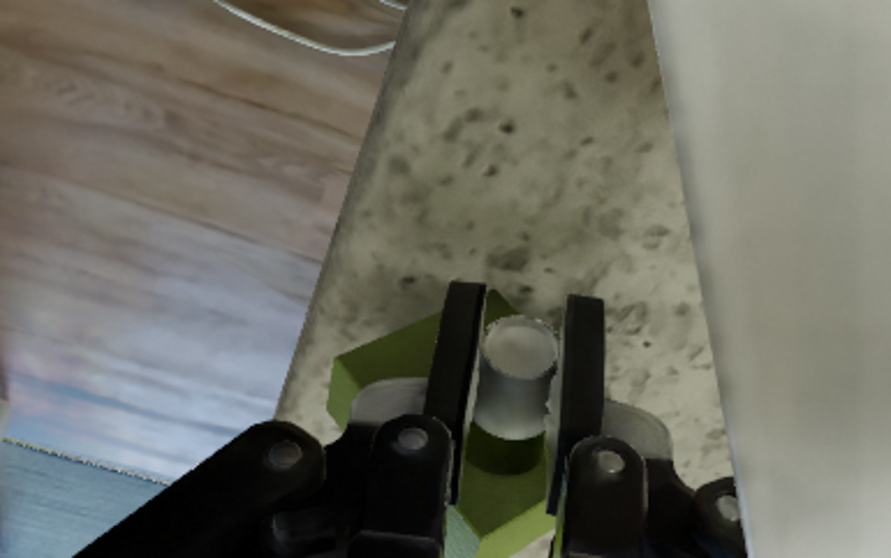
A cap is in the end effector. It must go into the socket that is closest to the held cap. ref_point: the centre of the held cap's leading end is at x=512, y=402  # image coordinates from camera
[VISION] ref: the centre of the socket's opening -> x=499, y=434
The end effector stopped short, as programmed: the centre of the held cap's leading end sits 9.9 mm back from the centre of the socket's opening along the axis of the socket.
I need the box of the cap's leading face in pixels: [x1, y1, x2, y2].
[466, 365, 559, 441]
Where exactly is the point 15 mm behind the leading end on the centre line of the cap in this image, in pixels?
x=519, y=356
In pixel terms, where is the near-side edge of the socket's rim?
x=485, y=472
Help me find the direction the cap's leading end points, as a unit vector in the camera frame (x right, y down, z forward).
[-0.08, 0.61, 0.79]
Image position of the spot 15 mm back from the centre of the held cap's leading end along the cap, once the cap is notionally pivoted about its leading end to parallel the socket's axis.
x=531, y=353
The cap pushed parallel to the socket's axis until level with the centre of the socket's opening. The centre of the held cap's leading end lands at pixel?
x=501, y=431
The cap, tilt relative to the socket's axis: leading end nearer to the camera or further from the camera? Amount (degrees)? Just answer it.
further, 6.7 deg
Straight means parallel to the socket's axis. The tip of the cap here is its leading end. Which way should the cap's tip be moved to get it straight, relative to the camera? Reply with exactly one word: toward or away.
toward
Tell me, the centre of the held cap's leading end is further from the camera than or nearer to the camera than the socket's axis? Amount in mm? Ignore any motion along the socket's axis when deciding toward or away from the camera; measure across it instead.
further, 0.7 mm
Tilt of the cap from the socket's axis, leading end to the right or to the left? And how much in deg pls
right, 7.1 deg
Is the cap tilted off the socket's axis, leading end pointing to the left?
no
